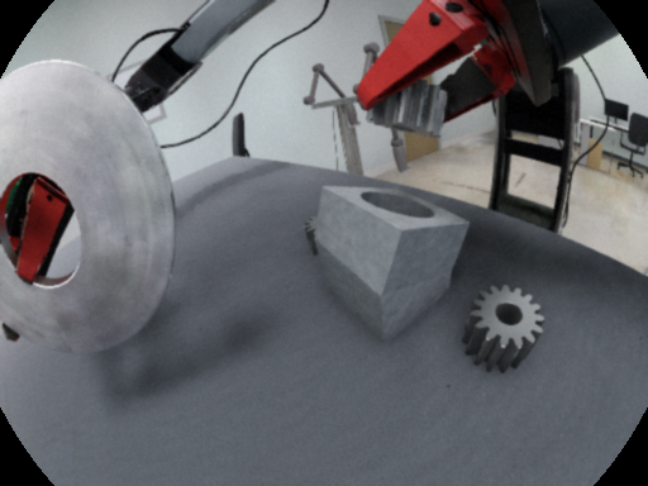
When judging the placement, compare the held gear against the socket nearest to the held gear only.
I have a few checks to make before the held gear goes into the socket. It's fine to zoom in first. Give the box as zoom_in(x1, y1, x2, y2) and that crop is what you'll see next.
zoom_in(310, 60, 490, 240)
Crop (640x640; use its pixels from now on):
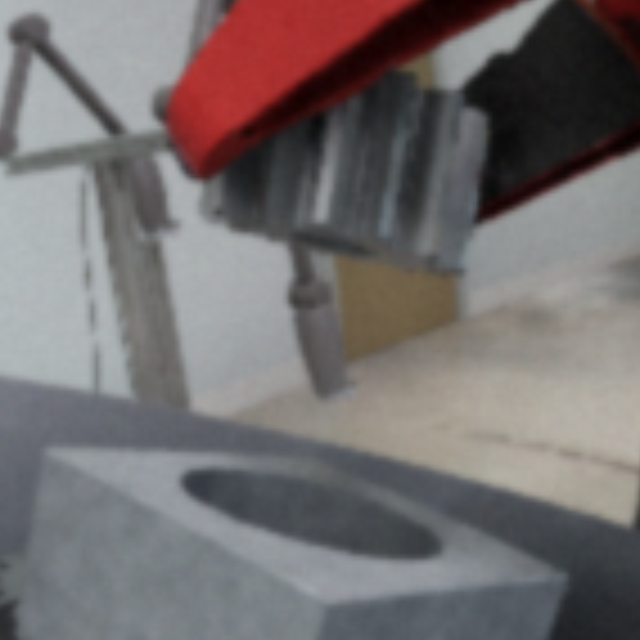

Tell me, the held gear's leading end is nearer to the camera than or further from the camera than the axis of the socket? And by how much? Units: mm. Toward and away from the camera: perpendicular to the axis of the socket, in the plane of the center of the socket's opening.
Hard to tell from this view: probably between 4.0 mm nearer and 10.0 mm further. I'd look again from closer, or from another side.

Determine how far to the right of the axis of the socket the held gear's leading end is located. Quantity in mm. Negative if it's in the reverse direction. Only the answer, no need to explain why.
-6.2

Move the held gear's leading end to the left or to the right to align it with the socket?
Right

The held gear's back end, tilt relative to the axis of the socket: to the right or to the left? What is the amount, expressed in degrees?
Left, 1 deg

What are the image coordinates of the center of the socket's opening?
(312, 508)

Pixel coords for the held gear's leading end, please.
(331, 244)

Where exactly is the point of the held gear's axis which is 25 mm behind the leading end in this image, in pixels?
(356, 97)

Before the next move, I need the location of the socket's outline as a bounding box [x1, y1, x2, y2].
[179, 467, 442, 560]

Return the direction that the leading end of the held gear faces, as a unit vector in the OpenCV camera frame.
[-0.15, 0.90, 0.40]

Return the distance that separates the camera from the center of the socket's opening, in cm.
14.3 cm

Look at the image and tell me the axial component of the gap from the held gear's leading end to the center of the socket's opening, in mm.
41.7 mm

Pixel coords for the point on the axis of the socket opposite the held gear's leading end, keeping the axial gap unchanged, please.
(371, 251)

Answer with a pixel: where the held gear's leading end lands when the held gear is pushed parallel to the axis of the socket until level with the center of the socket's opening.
(277, 492)
